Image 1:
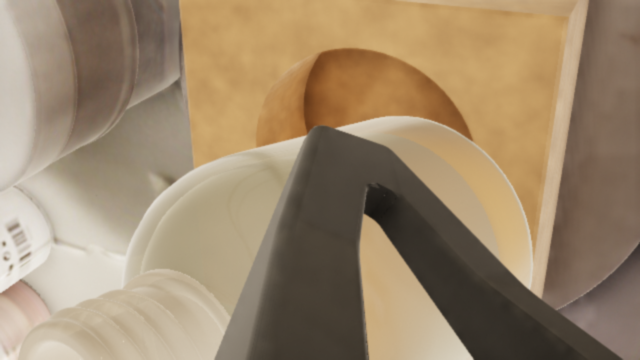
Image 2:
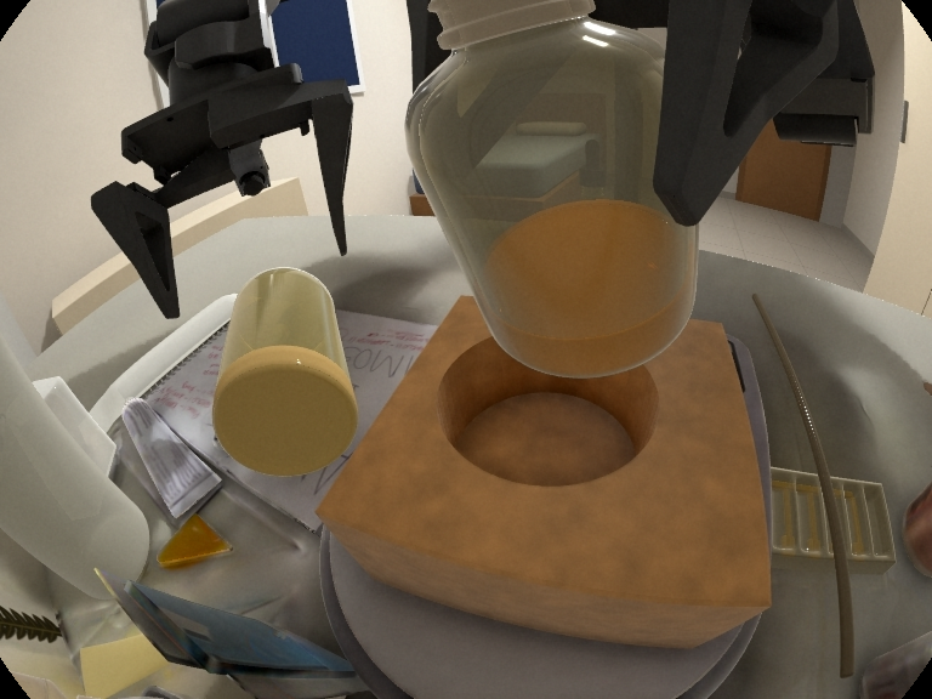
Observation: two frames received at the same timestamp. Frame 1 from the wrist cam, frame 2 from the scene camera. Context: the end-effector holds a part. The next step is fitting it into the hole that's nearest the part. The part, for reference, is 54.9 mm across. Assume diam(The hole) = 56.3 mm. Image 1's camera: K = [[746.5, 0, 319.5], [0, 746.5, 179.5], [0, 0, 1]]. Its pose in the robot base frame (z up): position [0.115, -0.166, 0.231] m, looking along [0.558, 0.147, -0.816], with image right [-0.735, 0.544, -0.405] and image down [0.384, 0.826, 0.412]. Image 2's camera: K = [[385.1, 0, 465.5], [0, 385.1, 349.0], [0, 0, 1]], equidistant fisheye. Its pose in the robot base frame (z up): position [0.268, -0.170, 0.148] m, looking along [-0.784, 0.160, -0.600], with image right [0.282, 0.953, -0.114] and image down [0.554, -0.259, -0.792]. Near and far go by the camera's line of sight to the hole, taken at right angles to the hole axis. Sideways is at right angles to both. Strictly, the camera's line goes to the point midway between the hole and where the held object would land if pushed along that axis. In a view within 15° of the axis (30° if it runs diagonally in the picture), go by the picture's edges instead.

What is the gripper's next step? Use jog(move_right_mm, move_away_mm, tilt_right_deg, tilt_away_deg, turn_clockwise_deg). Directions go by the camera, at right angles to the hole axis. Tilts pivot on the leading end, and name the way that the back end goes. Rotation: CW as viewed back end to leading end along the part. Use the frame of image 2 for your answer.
jog(-9.1, -18.6, 11, 13, 0)
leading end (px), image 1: (416, 239)
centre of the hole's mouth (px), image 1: (360, 164)
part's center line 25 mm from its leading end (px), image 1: (349, 274)
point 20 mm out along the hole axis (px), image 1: (327, 200)
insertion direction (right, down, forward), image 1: [0.40, -0.41, 0.82]
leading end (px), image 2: (589, 297)
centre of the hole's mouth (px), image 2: (548, 389)
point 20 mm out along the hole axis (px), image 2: (550, 322)
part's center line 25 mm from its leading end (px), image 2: (572, 215)
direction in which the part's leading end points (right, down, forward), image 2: [0.35, 0.63, 0.69]
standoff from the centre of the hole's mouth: 16.3 mm
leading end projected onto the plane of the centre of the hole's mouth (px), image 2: (585, 347)
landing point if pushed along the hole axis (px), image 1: (437, 206)
